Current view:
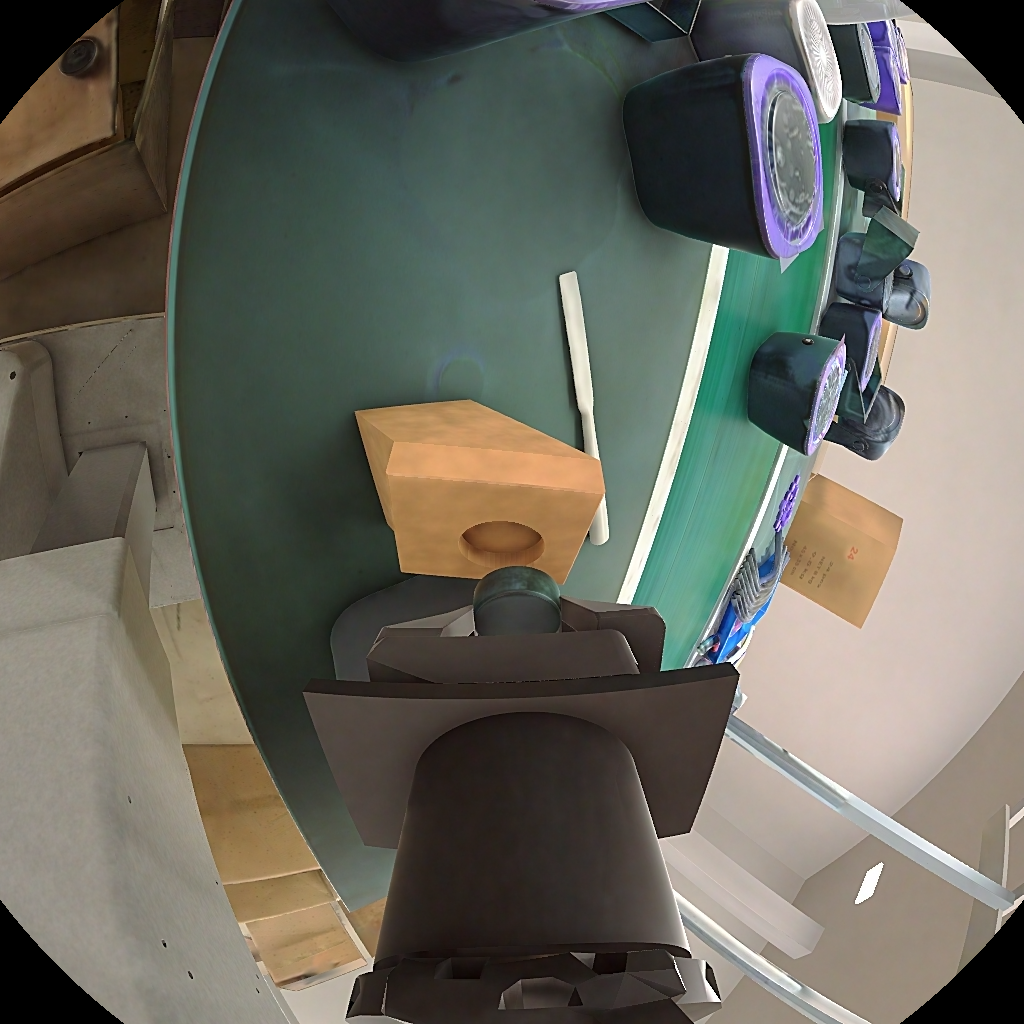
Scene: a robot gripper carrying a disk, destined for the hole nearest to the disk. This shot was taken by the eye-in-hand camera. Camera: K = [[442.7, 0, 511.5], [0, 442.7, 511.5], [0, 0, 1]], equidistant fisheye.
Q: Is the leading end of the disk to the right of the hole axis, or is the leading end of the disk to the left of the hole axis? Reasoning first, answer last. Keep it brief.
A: Leading end at [516, 596], hole at [501, 546]
Gap along the axis ≈ 23.0 mm
Pushed straight in, it lands at [517, 553]
Its miss has a component of 15.8 px right
Scale that way ≈ 2.13 px/mm
Offset = 15.8 / 2.13 = 7.4 mm
Answer: right

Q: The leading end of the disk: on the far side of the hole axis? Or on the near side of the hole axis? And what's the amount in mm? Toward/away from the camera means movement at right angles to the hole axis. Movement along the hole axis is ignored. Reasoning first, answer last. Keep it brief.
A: Leading end at [516, 596], hole at [501, 546]
Gap along the axis ≈ 23.0 mm
Pushed straight in, it lands at [517, 553]
Its miss has a component of 6.3 px to the far side
Scale that way ≈ 1.15 px/mm
Offset = 6.3 / 1.15 = 5.5 mm
Answer: 5.5 mm to the far side

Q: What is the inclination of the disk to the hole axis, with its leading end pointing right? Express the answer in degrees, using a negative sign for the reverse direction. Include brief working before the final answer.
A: Leading end at [516, 596]
10 mm back along its center line: [517, 613]
If it were straight, that would be at [516, 617]
The difference has a component of 0.4 px right
At about 2.31 px/mm, that's 0.4 / 2.31 = 0.2 mm
Its back end leans asin(0.2 / 10) = 1° that way, so its leading end points left
Answer: -1

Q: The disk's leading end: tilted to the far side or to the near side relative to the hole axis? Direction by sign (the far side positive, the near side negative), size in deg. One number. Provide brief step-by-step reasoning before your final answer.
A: If it were straight, the disk would be seen about 63° from end-on
It's seen about 47° from end-on
Its back end leans 63 - 47 = 16° to the near side, so its leading end points to the far side
Answer: 16

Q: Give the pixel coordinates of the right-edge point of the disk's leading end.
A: [559, 596]

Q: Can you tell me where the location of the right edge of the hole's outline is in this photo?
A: [544, 547]

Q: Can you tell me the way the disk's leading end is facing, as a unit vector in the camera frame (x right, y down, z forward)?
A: [-0.01, -0.58, 0.81]

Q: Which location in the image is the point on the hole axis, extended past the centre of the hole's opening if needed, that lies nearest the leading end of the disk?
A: [500, 590]
